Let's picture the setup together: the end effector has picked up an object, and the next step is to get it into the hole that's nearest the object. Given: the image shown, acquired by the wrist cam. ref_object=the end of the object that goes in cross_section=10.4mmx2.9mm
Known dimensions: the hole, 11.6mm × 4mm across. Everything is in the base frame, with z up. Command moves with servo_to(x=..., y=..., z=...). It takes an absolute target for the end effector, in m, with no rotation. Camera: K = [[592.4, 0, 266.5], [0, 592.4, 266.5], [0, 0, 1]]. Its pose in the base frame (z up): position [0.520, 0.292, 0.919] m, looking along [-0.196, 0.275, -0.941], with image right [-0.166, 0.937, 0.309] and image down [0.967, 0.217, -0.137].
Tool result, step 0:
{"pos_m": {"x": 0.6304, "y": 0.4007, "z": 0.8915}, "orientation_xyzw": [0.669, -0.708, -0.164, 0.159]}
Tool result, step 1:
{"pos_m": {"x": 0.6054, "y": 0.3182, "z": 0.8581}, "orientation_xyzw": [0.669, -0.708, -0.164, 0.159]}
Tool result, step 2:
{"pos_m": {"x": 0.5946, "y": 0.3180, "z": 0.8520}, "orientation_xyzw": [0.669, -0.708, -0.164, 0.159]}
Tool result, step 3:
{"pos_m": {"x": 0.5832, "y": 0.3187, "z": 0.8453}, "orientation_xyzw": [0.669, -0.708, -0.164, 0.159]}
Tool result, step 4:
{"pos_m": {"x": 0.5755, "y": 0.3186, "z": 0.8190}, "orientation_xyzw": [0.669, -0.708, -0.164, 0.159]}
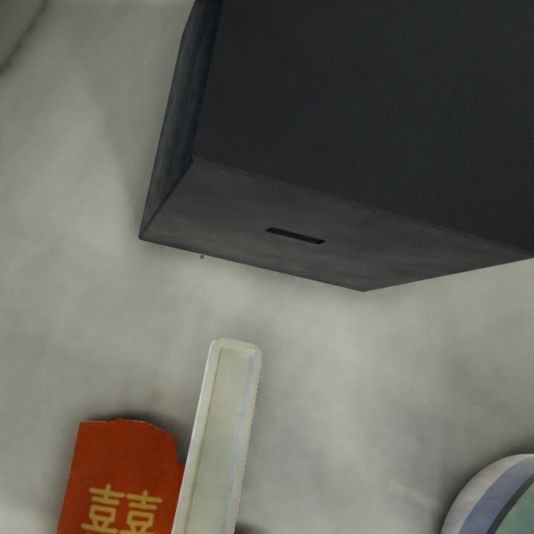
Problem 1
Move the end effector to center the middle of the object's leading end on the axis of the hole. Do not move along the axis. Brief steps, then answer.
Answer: Now at {"x": 0.5755, "y": 0.3186, "z": 0.8190}
Move by {"x": 0.0000, "y": 0.0071, "z": 0.0018}
x: 0.5755 + 0.0000 = 0.5755
y: 0.3186 + 0.0071 = 0.3257
z: 0.8190 + 0.0018 = 0.8208
=> servo_to(x=0.5755, y=0.3257, z=0.8208)
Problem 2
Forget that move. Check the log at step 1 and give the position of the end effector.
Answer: {"x": 0.6054, "y": 0.3182, "z": 0.8581}
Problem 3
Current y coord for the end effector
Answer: 0.3186 m
